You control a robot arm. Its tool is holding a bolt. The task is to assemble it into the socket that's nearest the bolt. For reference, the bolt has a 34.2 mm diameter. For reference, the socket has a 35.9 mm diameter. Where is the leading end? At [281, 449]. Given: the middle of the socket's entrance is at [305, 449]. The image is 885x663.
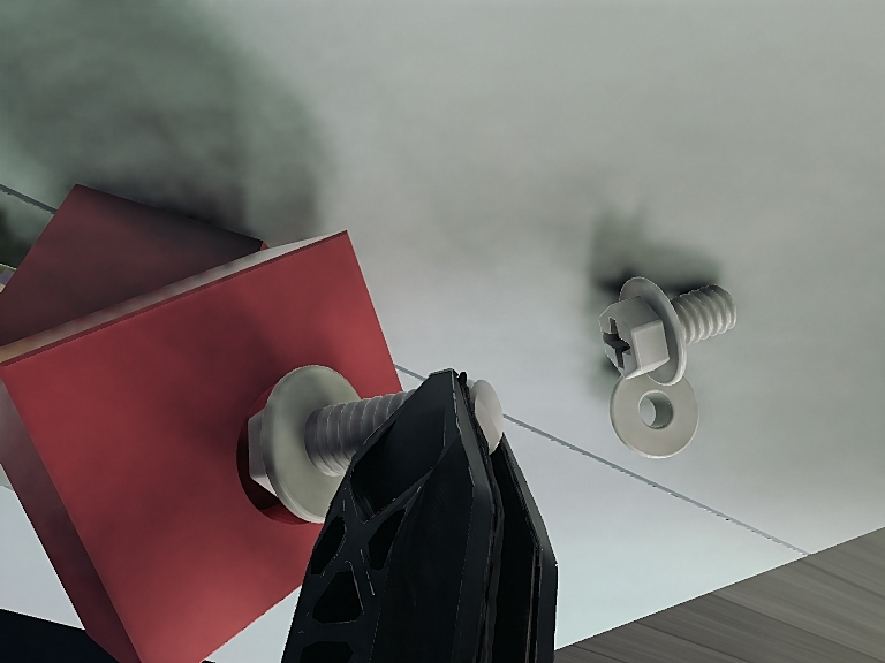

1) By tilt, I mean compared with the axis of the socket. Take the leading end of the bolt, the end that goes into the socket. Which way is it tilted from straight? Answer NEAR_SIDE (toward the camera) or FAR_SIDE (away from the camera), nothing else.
NEAR_SIDE
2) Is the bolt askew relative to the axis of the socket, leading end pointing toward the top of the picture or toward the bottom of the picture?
Down
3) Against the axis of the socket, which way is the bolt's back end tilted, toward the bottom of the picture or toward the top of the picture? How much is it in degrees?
13° up
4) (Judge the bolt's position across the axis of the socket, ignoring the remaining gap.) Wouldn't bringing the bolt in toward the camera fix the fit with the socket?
No
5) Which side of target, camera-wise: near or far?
Near.
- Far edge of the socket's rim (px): [363, 458]
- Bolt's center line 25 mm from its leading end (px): [368, 434]
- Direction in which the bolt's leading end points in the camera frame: [-0.85, 0.20, 0.49]
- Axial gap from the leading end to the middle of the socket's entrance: 6 mm
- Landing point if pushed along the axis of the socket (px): [268, 447]
